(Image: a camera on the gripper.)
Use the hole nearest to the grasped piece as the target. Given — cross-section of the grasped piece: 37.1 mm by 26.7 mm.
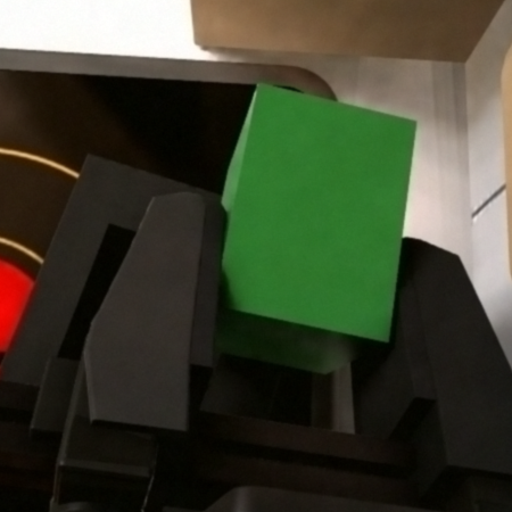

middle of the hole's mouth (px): [145, 339]
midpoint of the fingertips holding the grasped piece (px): [290, 256]
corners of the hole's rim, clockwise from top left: [109, 223], [249, 267], [184, 465], [33, 415]
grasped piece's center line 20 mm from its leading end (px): [296, 241]
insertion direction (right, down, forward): [-0.06, 0.29, 0.95]
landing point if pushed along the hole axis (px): [274, 275]

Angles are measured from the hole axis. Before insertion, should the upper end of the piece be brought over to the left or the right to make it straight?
left

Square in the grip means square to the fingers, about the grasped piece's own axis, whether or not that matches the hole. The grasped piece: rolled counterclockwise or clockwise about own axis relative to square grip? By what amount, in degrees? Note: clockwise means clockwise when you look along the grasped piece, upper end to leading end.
clockwise, 3 deg

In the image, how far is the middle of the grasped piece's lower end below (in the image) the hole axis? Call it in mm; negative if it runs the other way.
-13

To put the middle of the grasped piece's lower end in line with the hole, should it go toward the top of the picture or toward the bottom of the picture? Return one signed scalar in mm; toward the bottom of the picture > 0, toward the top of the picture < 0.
13

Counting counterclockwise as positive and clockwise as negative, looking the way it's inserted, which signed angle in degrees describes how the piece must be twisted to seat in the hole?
-7°

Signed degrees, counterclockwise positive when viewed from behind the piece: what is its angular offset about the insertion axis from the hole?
+7
